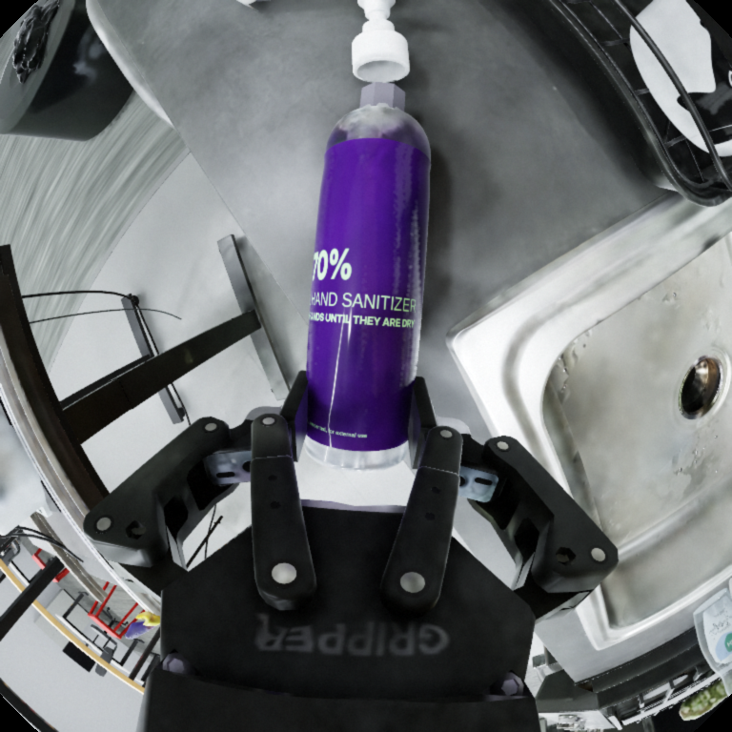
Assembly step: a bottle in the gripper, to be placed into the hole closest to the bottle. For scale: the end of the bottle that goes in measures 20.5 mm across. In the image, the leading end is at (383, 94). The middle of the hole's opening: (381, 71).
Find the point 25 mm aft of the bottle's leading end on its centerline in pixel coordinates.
(379, 135)
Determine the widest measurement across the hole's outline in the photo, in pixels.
49
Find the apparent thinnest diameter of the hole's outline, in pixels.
21
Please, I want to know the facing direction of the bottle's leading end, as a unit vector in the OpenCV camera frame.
[0.07, -0.98, -0.16]
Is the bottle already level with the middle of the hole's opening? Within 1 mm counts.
no
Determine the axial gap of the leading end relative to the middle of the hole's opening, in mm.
11
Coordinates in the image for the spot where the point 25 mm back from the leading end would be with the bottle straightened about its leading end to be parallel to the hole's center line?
(385, 139)
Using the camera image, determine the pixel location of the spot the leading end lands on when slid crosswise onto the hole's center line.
(382, 90)
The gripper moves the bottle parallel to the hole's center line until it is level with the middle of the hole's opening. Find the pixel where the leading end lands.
(381, 75)
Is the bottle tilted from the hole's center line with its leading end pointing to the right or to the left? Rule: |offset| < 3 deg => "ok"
right
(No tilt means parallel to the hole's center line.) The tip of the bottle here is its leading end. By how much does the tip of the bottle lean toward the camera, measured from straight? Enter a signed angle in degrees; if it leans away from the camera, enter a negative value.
-11°
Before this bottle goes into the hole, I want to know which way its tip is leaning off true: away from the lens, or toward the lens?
Away from the lens
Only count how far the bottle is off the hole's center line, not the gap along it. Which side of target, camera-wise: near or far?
Far.
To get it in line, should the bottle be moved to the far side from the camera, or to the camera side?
To the camera side, 5 mm.
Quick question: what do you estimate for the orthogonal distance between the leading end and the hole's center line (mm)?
5
